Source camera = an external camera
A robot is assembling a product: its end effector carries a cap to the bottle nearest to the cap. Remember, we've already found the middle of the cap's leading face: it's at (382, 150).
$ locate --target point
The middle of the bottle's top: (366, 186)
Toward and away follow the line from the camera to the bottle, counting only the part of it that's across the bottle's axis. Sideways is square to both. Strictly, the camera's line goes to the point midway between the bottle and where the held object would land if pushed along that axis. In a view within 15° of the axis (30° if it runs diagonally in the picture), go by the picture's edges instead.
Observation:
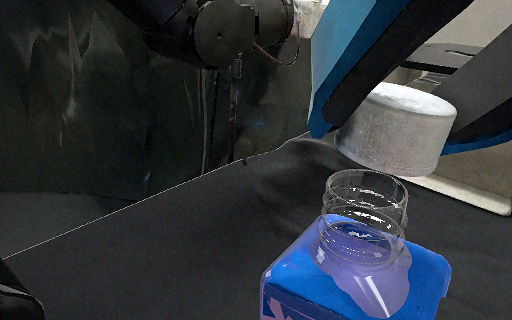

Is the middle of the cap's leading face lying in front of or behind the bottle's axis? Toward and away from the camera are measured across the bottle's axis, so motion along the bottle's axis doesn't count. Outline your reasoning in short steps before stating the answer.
Lower end at (382, 150), bottle at (366, 186)
Gap along the axis ≈ 16.8 mm
Pushed straight on, it lands at (375, 185)
Its miss has a component of 2.3 px away from the viewer
Scale that way ≈ 1.13 px/mm
Offset = 2.3 / 1.13 = 2.0 mm
=> Behind
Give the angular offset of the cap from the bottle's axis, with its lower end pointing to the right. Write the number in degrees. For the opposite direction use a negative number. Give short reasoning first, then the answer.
Lower end at (382, 150)
20 mm back along its center line: (399, 104)
If it were straight, that would be at (392, 103)
The difference has a component of 7.2 px to the right
At about 2.79 px/mm, that's 7.2 / 2.79 = 2.6 mm
Its tail end leans asin(2.6 / 20) = 7° that way, so its lower end points to the left
=> -7
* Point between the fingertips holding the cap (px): (376, 121)
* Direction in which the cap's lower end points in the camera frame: [-0.14, 0.87, 0.48]
